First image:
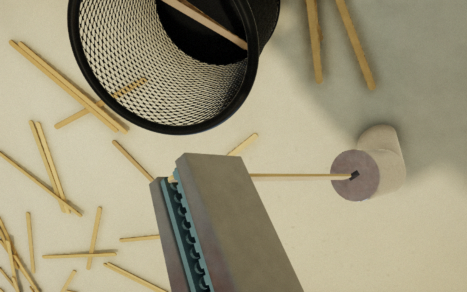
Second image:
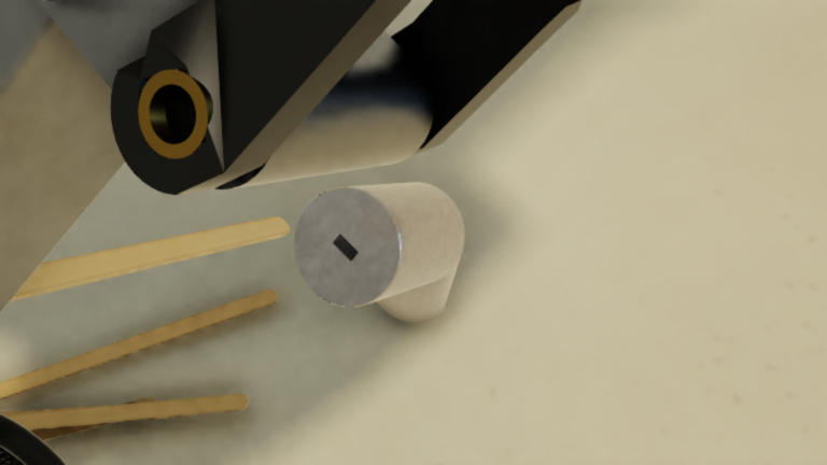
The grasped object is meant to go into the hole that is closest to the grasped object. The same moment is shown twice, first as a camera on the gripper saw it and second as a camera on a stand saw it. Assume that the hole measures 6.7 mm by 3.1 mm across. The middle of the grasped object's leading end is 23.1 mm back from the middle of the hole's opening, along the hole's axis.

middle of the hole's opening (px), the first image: x=353, y=175
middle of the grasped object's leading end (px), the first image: x=348, y=176
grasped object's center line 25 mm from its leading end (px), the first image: x=322, y=177
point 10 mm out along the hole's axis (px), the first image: x=345, y=176
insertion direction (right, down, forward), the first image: [0.66, 0.01, 0.75]
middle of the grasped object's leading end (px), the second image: x=285, y=225
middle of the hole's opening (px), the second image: x=345, y=247
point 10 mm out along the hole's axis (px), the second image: x=325, y=251
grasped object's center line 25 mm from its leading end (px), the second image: x=214, y=240
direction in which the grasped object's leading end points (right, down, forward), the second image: [0.43, -0.13, 0.90]
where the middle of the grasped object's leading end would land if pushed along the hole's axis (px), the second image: x=335, y=218
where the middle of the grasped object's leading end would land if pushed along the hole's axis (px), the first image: x=366, y=174
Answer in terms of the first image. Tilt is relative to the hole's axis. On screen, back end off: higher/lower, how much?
Higher, 3°
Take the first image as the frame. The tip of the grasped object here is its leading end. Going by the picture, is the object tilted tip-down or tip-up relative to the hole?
tip-down
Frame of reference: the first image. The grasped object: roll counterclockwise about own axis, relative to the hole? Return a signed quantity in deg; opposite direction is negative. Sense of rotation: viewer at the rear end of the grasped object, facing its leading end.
-8
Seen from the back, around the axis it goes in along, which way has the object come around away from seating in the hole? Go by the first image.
Clockwise
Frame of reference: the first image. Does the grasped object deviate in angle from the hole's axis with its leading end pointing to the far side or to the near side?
near side
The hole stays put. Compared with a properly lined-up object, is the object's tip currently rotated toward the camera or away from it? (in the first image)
The tip is rotated 2° toward the camera.
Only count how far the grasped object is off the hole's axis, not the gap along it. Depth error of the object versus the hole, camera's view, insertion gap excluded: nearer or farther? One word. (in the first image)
nearer
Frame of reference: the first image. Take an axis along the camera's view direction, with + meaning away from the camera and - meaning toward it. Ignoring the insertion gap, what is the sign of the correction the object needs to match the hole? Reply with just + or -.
+
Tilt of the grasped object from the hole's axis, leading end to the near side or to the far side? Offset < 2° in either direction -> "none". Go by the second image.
near side
